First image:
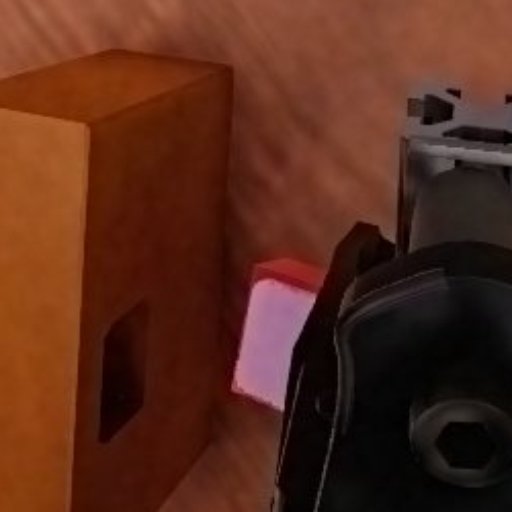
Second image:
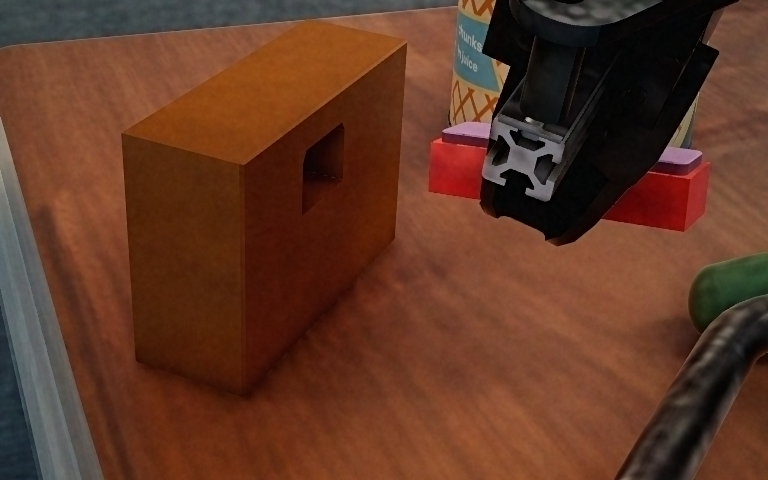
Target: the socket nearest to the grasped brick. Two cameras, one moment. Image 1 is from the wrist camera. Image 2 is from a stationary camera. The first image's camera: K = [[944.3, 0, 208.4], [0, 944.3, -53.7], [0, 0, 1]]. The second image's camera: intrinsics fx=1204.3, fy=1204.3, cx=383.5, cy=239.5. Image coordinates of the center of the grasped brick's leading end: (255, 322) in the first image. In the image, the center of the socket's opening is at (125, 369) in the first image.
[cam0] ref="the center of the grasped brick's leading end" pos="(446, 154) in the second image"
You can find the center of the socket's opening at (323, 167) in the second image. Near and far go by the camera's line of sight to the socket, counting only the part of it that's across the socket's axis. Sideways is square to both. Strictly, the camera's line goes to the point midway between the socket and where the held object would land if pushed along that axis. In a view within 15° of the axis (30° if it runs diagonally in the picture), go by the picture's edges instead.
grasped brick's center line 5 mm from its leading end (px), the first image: (290, 335)
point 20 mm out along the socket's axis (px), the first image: (258, 410)
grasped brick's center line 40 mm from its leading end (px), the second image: (654, 184)
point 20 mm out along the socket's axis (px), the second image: (421, 192)
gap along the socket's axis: 19.6 mm
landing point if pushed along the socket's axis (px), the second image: (353, 132)
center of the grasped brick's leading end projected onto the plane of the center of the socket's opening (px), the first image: (122, 287)
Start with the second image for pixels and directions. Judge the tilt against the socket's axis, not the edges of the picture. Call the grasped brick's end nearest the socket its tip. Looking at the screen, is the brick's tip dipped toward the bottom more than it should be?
Yes
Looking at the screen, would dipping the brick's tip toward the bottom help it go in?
No
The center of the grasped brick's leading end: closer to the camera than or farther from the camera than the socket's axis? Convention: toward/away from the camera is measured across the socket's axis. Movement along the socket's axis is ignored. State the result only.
farther
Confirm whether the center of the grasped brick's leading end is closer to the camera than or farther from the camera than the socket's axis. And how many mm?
farther, 10.1 mm
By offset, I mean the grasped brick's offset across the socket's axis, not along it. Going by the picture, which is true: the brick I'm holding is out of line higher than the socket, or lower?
higher
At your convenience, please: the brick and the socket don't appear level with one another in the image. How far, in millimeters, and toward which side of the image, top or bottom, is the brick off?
Toward the top, 7.9 mm
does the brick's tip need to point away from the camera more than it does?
no
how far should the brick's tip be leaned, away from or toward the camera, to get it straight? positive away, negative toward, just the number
-5°
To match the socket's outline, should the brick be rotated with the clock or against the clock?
against
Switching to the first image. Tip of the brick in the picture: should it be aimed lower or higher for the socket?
lower
